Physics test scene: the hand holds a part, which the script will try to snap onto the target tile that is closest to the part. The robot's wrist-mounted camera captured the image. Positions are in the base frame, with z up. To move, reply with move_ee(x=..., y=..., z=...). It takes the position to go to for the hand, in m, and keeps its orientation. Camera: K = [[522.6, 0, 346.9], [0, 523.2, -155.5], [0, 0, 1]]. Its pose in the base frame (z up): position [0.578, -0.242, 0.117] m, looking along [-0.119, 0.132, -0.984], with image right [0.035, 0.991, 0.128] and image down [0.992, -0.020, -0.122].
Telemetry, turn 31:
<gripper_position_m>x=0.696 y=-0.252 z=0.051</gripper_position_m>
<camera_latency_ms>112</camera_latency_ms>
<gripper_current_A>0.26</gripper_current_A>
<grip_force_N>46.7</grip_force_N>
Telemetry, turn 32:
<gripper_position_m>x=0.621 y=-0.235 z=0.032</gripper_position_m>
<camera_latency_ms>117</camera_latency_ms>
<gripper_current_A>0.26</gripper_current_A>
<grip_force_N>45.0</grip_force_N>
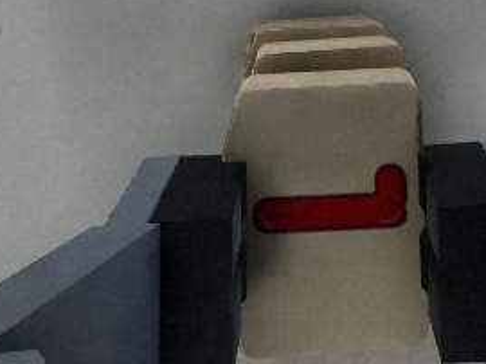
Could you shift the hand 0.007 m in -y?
move_ee(x=0.621, y=-0.242, z=0.032)

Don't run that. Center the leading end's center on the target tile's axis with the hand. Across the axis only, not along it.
move_ee(x=0.621, y=-0.233, z=0.032)

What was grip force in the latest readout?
45.0 N
